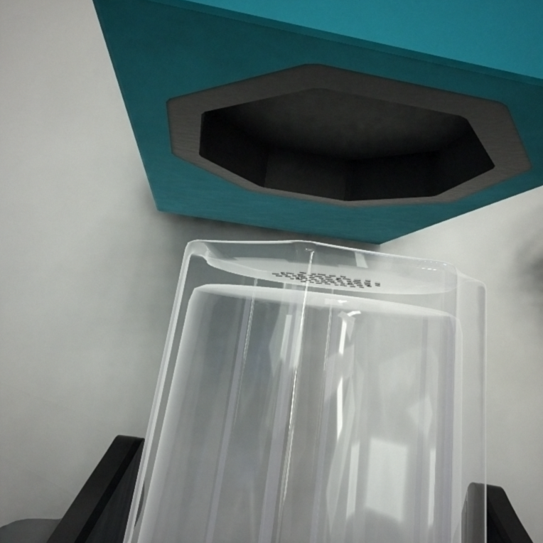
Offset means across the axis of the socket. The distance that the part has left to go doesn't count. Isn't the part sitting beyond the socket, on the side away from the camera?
No
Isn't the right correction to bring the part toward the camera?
No
